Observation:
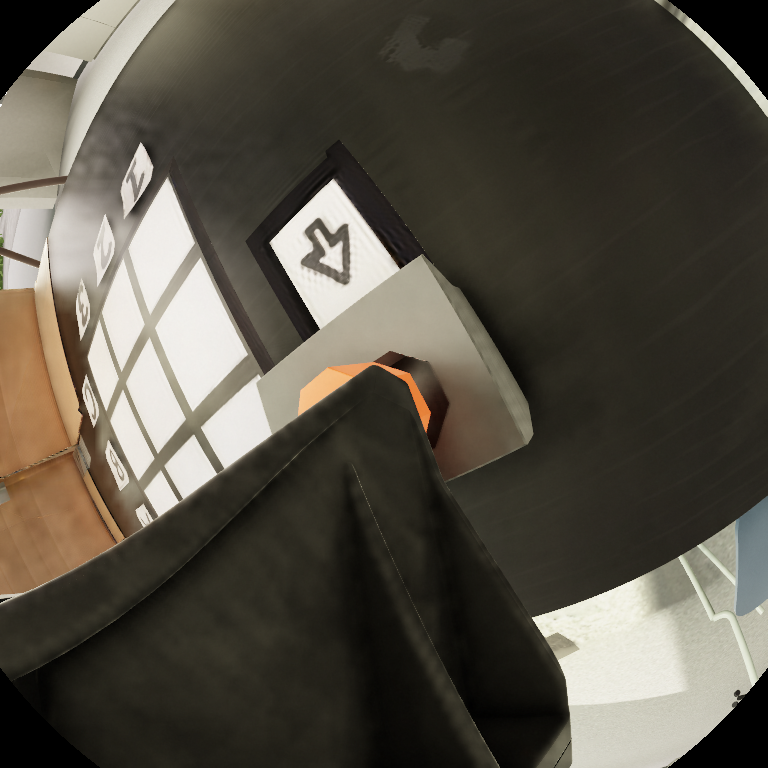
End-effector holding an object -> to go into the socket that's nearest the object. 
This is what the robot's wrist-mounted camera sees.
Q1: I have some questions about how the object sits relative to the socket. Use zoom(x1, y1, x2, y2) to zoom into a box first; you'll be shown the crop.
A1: zoom(280, 300, 530, 550)
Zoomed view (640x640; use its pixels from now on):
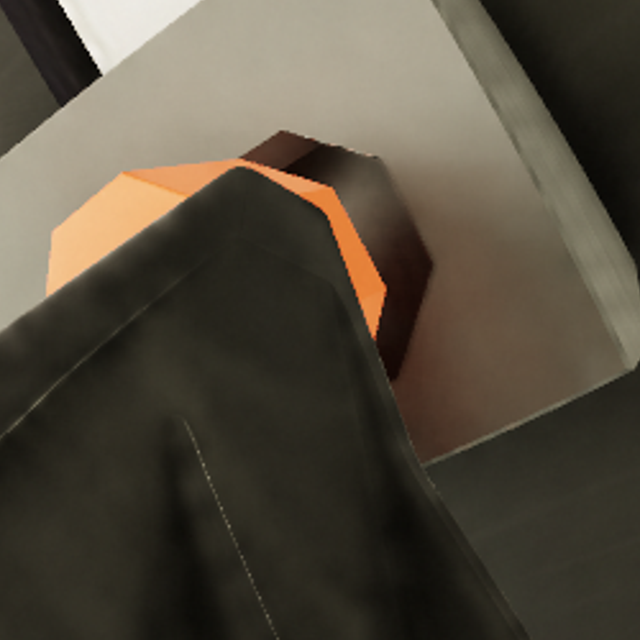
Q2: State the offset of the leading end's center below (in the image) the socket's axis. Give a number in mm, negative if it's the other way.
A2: 2.2
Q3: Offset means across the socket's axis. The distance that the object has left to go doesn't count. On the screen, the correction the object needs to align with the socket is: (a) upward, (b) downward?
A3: (a) upward
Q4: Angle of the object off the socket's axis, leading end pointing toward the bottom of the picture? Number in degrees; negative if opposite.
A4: -9
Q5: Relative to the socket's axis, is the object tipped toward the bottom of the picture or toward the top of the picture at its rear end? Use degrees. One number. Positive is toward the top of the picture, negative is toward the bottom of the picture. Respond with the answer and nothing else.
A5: -9
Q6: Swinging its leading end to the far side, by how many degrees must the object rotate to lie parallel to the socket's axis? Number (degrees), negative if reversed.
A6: 5
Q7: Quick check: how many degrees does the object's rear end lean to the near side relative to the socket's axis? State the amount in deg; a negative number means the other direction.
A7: -5
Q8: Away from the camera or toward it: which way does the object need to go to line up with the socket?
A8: toward
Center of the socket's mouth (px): (291, 276)
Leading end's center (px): (262, 296)
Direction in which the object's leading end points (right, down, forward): [0.55, -0.12, 0.83]
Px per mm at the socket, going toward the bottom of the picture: 8.5
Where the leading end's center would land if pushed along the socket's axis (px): (277, 295)
